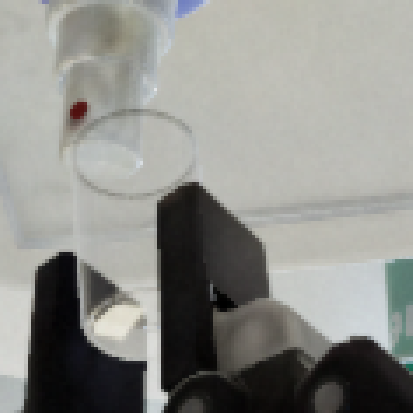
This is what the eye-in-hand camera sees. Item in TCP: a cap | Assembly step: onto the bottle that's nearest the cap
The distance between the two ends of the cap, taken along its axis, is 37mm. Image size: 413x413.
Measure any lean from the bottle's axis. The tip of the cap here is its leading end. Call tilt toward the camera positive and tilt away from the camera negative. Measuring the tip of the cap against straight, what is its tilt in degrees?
-14°
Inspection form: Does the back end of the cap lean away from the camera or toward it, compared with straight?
The back end leans 14° toward the camera.
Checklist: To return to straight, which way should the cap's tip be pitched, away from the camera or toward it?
The tip should be pitched 14° toward the camera.
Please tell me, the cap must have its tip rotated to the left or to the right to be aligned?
To the right.
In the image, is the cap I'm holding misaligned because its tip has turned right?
No
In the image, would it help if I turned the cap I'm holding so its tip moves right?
Yes
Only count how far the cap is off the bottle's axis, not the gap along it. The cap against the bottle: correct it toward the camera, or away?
away
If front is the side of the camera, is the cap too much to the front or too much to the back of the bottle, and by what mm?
Too much to the front, 11.3 mm.
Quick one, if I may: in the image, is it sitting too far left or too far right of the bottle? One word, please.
right
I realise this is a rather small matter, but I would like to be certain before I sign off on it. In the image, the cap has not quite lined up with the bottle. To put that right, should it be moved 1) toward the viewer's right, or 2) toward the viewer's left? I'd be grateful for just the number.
2
